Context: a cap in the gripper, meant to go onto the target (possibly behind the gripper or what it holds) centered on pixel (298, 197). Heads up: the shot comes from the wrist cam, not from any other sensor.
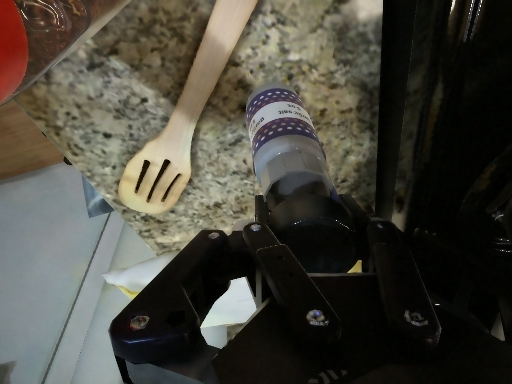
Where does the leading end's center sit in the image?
[306, 226]

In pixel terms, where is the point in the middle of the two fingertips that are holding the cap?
[300, 208]

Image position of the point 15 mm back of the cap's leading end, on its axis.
[312, 246]

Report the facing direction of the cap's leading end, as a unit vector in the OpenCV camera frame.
[-0.02, -0.53, 0.85]

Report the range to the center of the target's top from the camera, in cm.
15.8 cm

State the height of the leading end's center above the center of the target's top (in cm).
1.38

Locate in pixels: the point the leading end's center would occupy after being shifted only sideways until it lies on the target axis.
[303, 215]

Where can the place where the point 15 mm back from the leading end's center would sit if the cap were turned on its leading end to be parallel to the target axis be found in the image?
[313, 249]

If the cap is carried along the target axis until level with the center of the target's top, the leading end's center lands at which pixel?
[301, 208]

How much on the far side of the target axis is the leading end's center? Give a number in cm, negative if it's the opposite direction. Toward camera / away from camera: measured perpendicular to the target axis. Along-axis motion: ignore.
1.00

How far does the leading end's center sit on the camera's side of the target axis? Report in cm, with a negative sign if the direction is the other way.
-1.00

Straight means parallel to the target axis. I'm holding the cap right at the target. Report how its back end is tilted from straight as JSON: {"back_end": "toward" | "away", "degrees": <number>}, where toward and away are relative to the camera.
{"back_end": "toward", "degrees": 11}

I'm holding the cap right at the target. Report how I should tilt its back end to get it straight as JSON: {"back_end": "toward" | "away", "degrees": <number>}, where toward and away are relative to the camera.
{"back_end": "away", "degrees": 11}
